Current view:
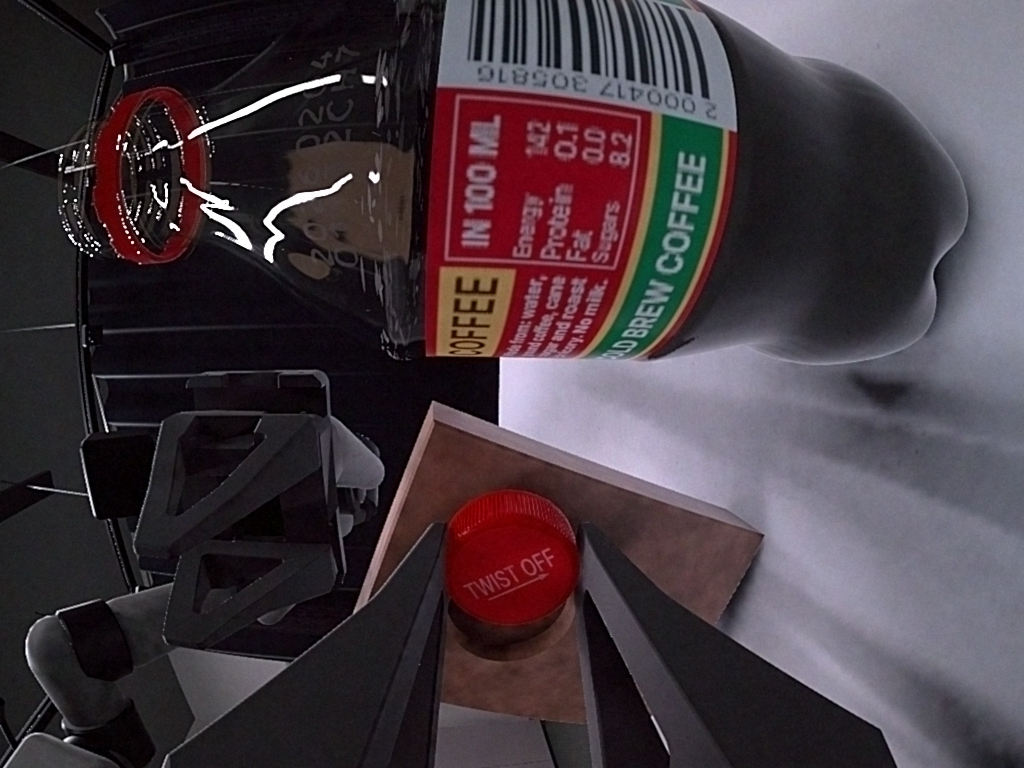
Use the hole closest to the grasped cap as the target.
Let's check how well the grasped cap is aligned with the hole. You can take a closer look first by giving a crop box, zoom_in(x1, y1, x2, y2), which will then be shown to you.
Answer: zoom_in(240, 278, 730, 768)
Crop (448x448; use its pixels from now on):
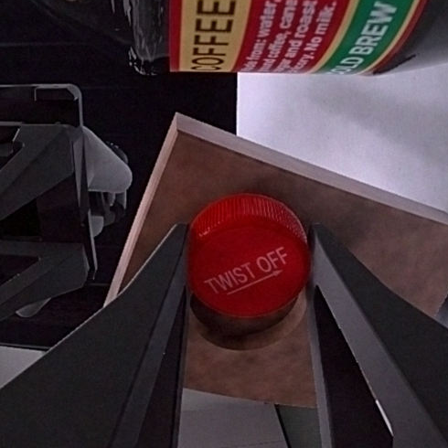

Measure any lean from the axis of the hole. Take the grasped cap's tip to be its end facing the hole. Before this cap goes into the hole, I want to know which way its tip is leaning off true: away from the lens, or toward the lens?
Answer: Toward the lens

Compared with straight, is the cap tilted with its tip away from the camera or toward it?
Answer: It's tilted with its tip toward the camera.

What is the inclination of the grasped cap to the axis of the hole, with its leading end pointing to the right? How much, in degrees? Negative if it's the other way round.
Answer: 8

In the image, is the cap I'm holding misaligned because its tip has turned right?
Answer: Yes

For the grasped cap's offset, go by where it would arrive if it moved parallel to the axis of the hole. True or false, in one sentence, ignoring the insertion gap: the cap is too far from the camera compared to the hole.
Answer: False, it is not too far from the camera.
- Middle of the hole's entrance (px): (249, 307)
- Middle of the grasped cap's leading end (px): (246, 245)
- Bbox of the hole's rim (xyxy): [189, 256, 307, 350]
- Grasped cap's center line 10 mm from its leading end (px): (247, 267)
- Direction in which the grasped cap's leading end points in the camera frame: [-0.04, -0.21, 0.98]
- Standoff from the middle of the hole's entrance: 4.7 mm
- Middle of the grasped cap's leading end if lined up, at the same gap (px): (252, 316)
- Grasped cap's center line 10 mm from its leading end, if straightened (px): (253, 265)
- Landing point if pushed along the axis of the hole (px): (243, 237)
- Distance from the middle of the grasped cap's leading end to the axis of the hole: 23.3 mm
